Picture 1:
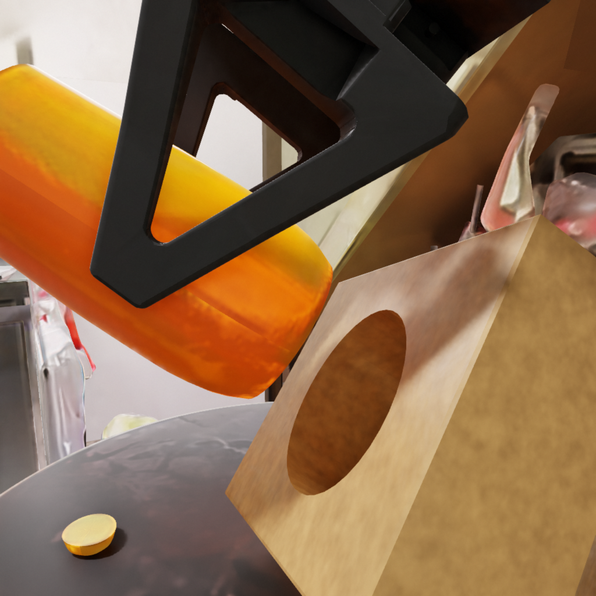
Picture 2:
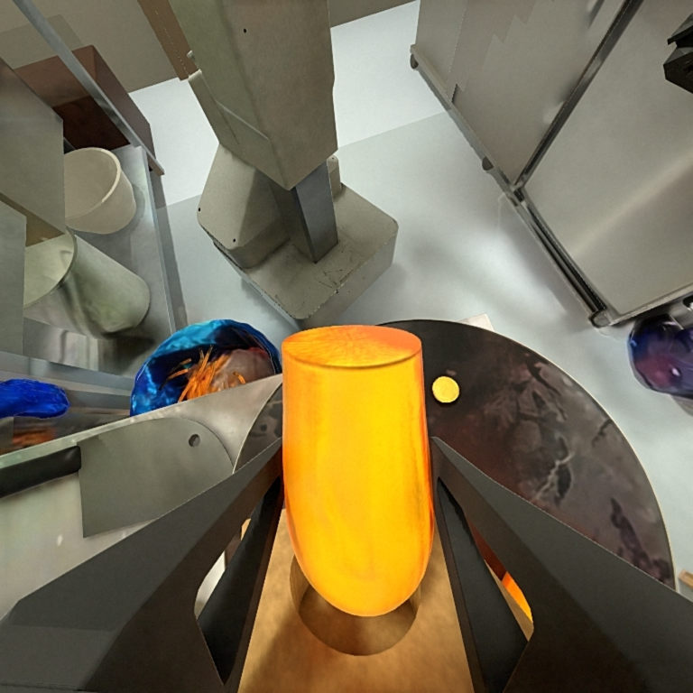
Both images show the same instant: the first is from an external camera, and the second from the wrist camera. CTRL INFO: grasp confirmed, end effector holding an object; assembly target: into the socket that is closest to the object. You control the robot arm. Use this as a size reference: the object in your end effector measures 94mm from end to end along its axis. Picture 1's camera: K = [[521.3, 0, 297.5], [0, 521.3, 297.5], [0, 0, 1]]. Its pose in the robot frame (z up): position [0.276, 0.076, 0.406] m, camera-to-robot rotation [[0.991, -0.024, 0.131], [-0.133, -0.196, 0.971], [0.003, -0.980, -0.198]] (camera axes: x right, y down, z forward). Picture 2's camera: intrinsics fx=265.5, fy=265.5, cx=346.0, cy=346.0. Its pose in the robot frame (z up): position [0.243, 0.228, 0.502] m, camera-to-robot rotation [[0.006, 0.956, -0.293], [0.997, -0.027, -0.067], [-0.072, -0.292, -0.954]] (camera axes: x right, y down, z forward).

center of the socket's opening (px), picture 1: (343, 395)
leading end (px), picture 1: (288, 328)
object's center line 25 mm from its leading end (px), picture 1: (216, 282)
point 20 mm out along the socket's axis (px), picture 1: (288, 361)
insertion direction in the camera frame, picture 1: [0.82, 0.53, 0.22]
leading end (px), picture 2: (360, 550)
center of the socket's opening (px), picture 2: (353, 571)
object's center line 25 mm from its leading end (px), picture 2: (357, 505)
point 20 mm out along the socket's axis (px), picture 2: (351, 540)
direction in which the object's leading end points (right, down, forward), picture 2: [0.05, 0.95, 0.30]
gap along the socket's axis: 24.8 mm
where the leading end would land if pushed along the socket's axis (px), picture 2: (361, 590)
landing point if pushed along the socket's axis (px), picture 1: (354, 369)

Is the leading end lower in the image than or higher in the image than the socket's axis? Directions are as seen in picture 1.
higher

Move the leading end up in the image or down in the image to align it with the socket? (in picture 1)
down

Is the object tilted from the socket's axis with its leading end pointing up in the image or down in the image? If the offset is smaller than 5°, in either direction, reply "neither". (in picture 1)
neither

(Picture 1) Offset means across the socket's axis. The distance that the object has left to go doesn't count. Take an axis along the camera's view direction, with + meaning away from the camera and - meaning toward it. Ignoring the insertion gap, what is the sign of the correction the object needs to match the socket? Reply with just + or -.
-

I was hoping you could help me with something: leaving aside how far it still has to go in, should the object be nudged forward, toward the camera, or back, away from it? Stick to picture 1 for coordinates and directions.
forward

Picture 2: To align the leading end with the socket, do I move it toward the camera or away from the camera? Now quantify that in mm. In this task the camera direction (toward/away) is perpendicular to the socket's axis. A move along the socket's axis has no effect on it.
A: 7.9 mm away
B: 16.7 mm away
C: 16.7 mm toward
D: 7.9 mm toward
A

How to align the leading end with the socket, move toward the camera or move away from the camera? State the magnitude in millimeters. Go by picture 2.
7.9 mm away

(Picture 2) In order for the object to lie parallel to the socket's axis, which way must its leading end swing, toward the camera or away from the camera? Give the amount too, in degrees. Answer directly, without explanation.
1° toward
